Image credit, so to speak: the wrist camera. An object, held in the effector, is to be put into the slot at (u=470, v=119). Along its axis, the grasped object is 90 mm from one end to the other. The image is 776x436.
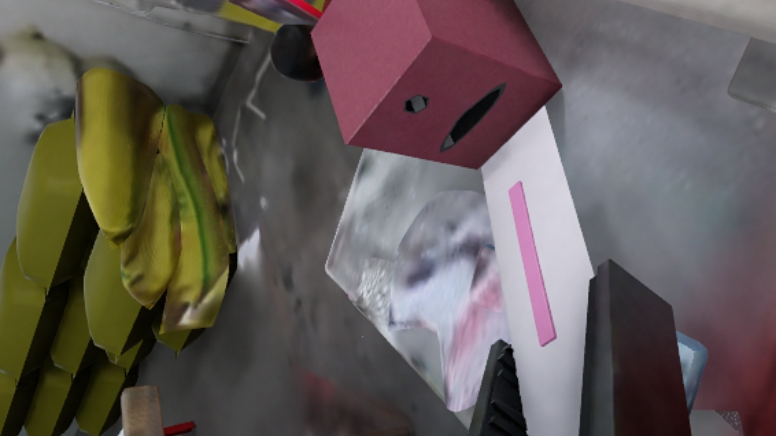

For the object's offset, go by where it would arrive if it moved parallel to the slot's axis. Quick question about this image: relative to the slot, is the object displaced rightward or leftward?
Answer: It's displaced rightward.
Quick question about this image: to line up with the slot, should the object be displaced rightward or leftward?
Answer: It should be displaced leftward.
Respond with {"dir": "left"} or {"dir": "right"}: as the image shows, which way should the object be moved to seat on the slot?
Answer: {"dir": "left"}
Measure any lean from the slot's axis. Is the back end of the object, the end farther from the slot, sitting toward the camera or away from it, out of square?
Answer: Toward the camera
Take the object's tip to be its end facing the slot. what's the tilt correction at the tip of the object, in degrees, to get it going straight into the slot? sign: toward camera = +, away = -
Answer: +13°
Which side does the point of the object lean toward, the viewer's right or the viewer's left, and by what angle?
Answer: The viewer's right, 10°
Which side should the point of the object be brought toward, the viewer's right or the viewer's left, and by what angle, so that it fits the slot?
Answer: The viewer's left, 10°
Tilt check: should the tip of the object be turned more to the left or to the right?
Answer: left
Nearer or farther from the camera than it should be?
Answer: nearer
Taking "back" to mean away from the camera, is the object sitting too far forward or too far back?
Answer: too far forward
